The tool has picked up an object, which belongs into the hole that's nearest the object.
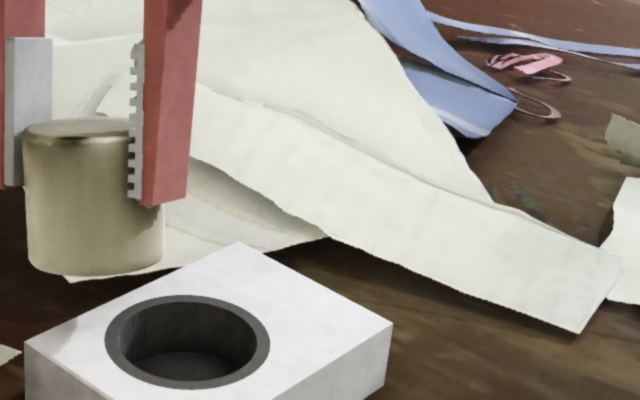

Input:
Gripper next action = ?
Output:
Swing the object's rear end 4° right and 14° toward the camera, pivoting on its leading end. Move the object 25.9 mm right and 16.0 mm toward the camera. Then push it straight in.
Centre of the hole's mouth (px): [188, 339]
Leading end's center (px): [97, 258]
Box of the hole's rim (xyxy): [118, 301, 257, 381]
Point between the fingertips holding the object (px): [88, 189]
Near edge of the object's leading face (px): [93, 278]
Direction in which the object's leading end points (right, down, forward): [-0.01, 0.97, 0.24]
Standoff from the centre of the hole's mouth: 16.0 mm
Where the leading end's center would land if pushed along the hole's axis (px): [97, 306]
